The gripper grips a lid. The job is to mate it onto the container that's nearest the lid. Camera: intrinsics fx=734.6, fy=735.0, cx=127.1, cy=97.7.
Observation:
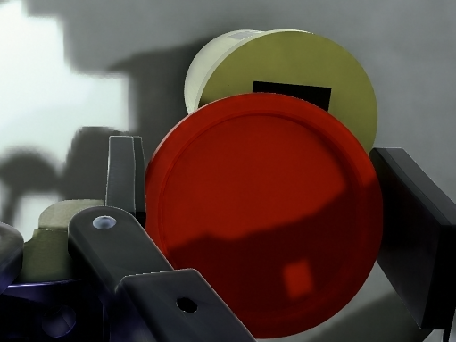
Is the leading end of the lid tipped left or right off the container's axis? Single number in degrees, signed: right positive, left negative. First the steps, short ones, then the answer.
Leading end at (256,211)
10 mm back along its center line: (265,217)
If it were straight, that would be at (267,227)
The difference has a component of 1.7 px left
At about 4.9 px/mm, that's 1.7 / 4.9 = 0.3 mm
Its back end leans asin(0.3 / 10) = 2° that way, so its leading end points right
Final answer: 2
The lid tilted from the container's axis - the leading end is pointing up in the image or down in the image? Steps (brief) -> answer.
Leading end at (256,211)
10 mm back along its center line: (265,217)
If it were straight, that would be at (267,227)
The difference has a component of 10.2 px up in the image
At about 4.74 px/mm, that's 10.2 / 4.74 = 2.2 mm
Its back end leans asin(2.2 / 10) = 13° that way, so its leading end points down in the image
Final answer: Down
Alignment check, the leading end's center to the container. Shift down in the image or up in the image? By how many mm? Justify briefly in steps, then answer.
Leading end at (256,211), container at (287,123)
Gap along the axis ≈ 25.8 mm
Pushed straight on, it lands at (231,177)
Its miss has a component of 53.0 px down in the image
Scale that way ≈ 3.92 px/mm
Offset = 53.0 / 3.92 = 13.5 mm
Final answer: Up, 13.5 mm
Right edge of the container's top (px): (378,122)
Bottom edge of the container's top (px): (283,212)
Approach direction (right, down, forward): [-0.06, -0.18, 0.98]
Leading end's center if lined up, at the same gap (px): (320,149)
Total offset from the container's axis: 19.2 mm
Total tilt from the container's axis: 13°
